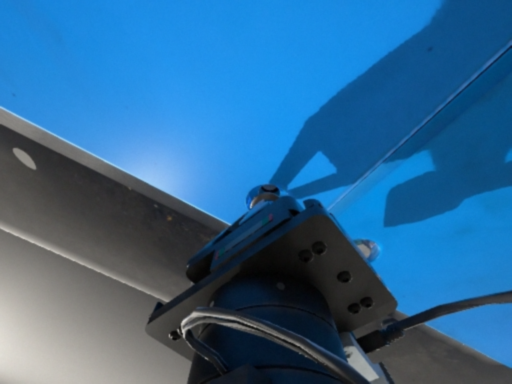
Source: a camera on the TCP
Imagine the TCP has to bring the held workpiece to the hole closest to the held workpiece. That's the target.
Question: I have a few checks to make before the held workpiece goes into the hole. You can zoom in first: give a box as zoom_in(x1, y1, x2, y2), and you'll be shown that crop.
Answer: zoom_in(220, 150, 320, 250)
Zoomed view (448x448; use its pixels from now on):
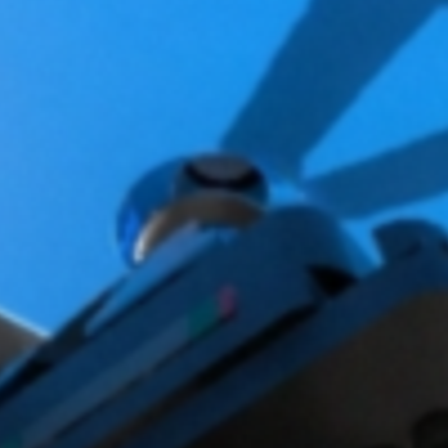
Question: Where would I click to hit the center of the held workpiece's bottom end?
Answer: [213, 254]
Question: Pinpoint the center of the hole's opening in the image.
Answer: [214, 237]
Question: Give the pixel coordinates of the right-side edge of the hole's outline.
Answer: [314, 250]
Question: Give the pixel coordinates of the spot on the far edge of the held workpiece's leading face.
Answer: [205, 315]
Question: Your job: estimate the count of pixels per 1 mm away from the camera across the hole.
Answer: 3.9
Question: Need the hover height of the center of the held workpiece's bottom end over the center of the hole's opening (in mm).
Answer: 5.9 mm
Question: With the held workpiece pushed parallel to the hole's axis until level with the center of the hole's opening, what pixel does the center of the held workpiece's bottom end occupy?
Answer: [215, 235]
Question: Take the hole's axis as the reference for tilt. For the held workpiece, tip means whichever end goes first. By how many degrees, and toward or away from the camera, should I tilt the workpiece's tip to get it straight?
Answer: 5 degrees, toward the camera.
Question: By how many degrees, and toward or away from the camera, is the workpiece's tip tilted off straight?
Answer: 5 degrees, away from the camera.
